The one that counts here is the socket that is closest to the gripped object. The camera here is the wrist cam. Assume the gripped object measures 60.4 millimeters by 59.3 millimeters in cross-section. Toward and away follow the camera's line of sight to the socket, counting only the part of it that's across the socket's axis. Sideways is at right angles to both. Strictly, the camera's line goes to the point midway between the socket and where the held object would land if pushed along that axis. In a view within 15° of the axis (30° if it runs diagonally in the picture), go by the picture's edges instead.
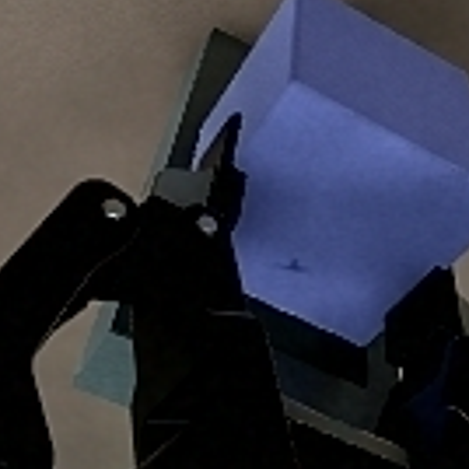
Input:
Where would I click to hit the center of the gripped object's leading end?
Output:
(274, 228)

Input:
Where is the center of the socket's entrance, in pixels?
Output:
(280, 259)

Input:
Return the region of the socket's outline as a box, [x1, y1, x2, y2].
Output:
[167, 152, 368, 389]

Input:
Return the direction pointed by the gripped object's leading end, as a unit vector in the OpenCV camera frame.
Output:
[-0.49, 0.73, 0.48]

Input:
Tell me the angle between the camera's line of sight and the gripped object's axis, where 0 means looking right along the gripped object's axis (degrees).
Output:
52°

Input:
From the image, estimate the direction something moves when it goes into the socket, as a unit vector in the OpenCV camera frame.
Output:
[-0.46, 0.70, 0.55]

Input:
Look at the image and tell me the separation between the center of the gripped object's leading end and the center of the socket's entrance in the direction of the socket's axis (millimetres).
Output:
7.2 mm

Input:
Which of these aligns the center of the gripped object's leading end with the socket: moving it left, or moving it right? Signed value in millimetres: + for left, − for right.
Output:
-7.6

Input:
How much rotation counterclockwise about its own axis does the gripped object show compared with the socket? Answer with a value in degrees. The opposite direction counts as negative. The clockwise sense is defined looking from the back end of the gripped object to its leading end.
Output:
0

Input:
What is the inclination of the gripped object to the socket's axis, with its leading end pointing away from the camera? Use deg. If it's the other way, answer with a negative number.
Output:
-4

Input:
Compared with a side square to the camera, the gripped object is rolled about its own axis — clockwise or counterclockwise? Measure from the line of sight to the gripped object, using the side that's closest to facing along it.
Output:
counterclockwise
